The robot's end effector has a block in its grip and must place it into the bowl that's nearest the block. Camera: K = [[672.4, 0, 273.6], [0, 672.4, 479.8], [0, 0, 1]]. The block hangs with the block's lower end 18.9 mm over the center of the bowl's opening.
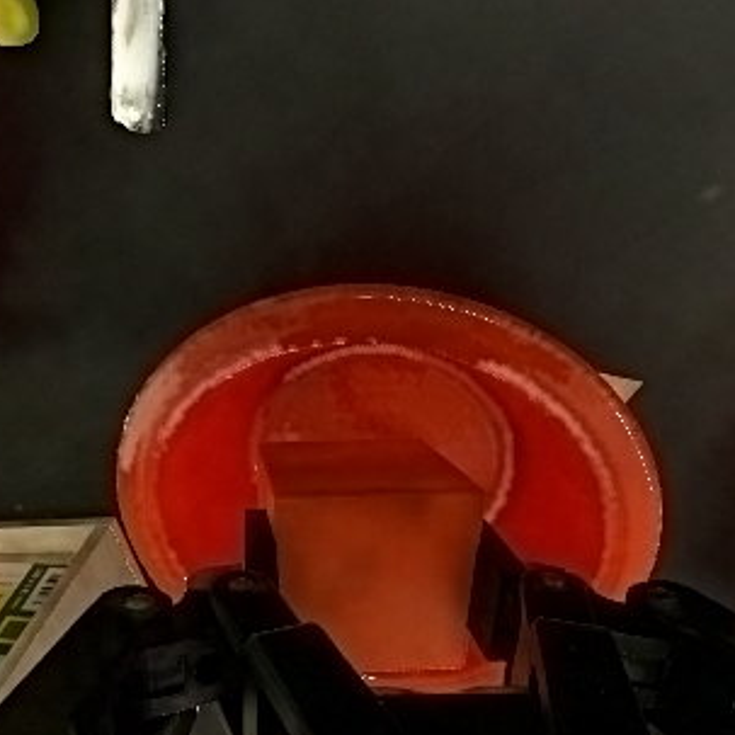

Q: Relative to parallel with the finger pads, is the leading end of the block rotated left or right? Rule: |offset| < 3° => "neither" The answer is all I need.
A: neither
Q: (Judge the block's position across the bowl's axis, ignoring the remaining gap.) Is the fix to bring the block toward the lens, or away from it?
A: Away from the lens, 27 mm.
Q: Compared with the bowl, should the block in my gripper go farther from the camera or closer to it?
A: It should go farther from the camera.
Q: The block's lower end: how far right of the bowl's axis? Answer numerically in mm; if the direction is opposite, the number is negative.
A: -9
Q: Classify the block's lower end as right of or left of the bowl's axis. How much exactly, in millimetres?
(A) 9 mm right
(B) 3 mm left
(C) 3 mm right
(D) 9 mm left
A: D
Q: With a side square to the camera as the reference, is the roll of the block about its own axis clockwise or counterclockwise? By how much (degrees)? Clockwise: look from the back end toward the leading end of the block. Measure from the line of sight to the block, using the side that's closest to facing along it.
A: Clockwise, 18.3°
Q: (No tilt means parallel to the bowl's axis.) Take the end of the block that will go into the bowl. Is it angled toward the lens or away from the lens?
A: Away from the lens
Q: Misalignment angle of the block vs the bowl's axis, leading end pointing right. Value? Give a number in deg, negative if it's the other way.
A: -13.8
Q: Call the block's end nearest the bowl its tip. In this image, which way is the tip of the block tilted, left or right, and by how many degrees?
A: Left, 13.8 degrees
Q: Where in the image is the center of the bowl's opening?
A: x=360, y=545
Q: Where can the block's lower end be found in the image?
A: x=338, y=516
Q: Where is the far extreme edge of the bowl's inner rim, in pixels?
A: x=331, y=677
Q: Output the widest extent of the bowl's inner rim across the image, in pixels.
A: 457 px
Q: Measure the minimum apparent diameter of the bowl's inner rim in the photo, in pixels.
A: 336 px
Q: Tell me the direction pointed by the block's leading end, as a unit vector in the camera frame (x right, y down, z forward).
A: [-0.05, -0.37, 0.93]
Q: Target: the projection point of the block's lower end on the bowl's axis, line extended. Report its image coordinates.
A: x=353, y=585
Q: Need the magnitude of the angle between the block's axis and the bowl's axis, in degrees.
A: 22.4°
